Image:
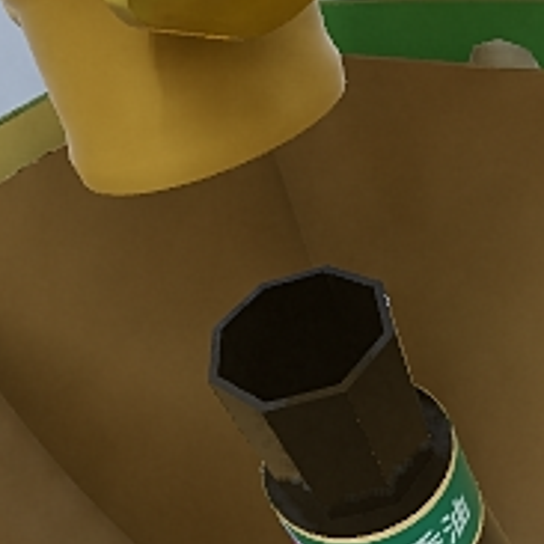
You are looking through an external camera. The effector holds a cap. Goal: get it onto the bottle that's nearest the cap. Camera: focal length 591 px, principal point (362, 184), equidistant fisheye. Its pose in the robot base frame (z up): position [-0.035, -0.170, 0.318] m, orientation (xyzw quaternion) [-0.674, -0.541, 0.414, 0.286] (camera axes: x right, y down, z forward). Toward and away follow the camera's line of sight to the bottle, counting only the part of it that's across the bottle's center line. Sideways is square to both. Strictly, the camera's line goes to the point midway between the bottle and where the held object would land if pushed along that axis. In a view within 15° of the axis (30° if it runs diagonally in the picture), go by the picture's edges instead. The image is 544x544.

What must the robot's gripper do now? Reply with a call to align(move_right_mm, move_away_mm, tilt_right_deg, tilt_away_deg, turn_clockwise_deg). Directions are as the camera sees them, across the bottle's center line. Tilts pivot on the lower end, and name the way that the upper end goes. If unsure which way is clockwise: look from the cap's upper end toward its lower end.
align(-0.4, -4.6, -1, -1, 0)

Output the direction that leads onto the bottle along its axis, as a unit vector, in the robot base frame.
[0.00, 0.00, -1.00]

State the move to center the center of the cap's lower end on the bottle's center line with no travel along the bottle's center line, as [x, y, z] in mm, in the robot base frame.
[4.5, 1.0, 0.0]

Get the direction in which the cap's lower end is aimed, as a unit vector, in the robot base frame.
[0.02, -0.01, -1.00]

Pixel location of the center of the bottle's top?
(297, 331)

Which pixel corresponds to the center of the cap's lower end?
(209, 118)

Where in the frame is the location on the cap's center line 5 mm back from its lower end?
(195, 80)

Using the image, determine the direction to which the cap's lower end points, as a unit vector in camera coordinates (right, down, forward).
[0.24, 0.85, 0.48]

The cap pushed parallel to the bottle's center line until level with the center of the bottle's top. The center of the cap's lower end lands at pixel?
(290, 311)
